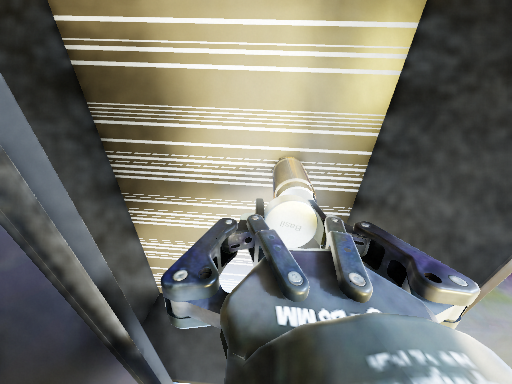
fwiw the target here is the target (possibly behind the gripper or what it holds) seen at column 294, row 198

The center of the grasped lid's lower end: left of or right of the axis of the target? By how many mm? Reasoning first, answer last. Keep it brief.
Leading end at (287, 217), target at (294, 198)
Gap along the axis ≈ 34.8 mm
Pushed straight on, it lands at (284, 197)
Its miss has a component of 9.7 px left
Scale that way ≈ 0.97 px/mm
Offset = 9.7 / 0.97 = 10.0 mm
=> 10.0 mm left
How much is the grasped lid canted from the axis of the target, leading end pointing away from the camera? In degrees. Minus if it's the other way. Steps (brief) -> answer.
Leading end at (287, 217)
10 mm back along its center line: (289, 223)
If it were straight, that would be at (288, 225)
The difference has a component of 1.4 px closer to the camera
At about 0.97 px/mm, that's 1.4 / 0.97 = 1.4 mm
Its rear end leans asin(1.4 / 10) = 8° that way, so its leading end points farther from the camera
=> 8
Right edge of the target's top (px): (315, 194)
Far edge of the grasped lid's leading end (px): (292, 238)
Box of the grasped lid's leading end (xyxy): [262, 194, 313, 239]
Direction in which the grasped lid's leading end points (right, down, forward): [0.00, -0.33, 0.95]
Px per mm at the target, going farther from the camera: 0.8
